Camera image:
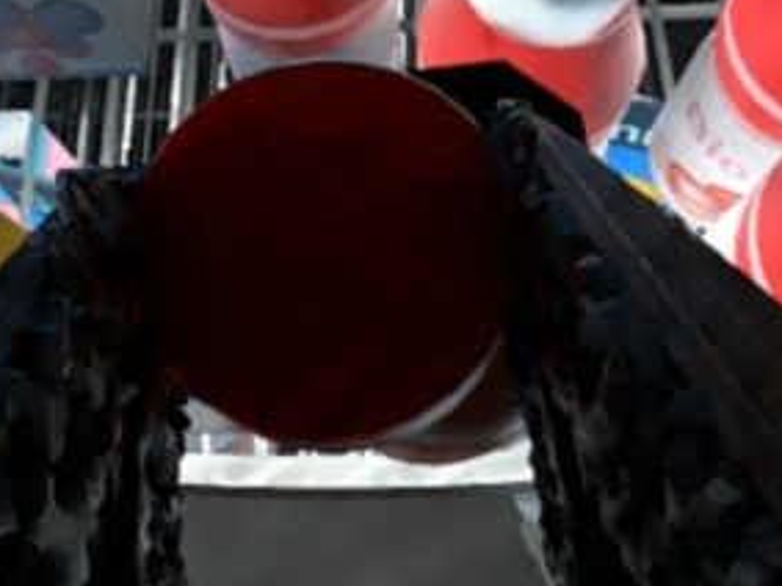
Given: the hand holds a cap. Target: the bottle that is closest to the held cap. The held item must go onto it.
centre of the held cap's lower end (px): (335, 277)
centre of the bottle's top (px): (472, 169)
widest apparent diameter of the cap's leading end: 349 px
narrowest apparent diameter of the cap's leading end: 336 px
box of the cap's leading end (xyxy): [162, 114, 510, 453]
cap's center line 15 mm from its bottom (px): (321, 242)
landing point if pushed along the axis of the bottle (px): (338, 287)
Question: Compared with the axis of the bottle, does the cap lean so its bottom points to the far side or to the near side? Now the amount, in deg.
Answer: far side, 3°
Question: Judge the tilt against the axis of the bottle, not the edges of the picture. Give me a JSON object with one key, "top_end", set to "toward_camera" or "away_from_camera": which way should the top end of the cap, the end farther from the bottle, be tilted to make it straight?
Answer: {"top_end": "away_from_camera"}
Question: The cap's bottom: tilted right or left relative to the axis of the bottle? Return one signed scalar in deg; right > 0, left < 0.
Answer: 0
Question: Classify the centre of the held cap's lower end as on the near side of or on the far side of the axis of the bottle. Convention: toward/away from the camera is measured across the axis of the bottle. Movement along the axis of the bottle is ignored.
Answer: near side
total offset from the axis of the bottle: 16.9 mm
